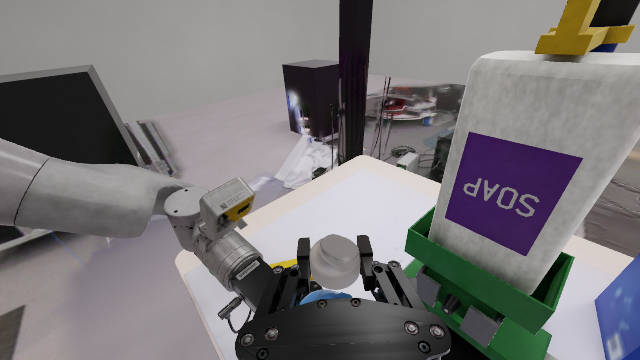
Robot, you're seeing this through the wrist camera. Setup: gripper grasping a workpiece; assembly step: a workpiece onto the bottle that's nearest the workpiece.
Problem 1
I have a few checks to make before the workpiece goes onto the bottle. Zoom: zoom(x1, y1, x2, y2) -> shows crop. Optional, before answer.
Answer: zoom(260, 200, 390, 330)
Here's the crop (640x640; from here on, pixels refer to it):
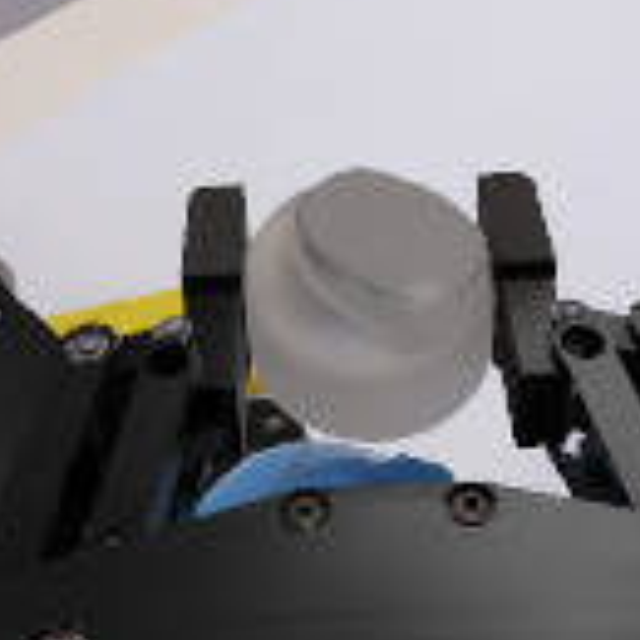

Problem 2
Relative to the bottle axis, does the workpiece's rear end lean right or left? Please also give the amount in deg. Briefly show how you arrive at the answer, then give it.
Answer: Lower end at (370, 332)
20 mm back along its center line: (366, 233)
If it were straight, that would be at (366, 232)
The difference has a component of 0.1 px right
At about 7.77 px/mm, that's 0.1 / 7.77 = 0.0 mm
Its rear end leans asin(0.0 / 20) = 0° that way
Answer: 0°

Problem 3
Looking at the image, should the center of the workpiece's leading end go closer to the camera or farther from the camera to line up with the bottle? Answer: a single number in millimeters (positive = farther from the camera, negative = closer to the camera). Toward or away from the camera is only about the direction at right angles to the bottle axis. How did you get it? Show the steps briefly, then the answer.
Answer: Lower end at (370, 332), bottle at (409, 511)
Gap along the axis ≈ 29.6 mm
Pushed straight on, it lands at (375, 459)
Its miss has a component of 51.0 px farther from the camera
Scale that way ≈ 6.39 px/mm
Offset = 51.0 / 6.39 = 8.0 mm
Answer: -8.0

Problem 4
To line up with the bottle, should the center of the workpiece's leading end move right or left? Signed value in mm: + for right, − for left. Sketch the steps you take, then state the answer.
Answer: Lower end at (370, 332), bottle at (409, 511)
Gap along the axis ≈ 29.6 mm
Pushed straight on, it lands at (375, 459)
Its miss has a component of 32.2 px left
Scale that way ≈ 6.77 px/mm
Offset = 32.2 / 6.77 = 4.8 mm
Answer: 4.8
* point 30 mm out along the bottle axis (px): (407, 381)
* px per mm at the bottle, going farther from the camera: 6.6
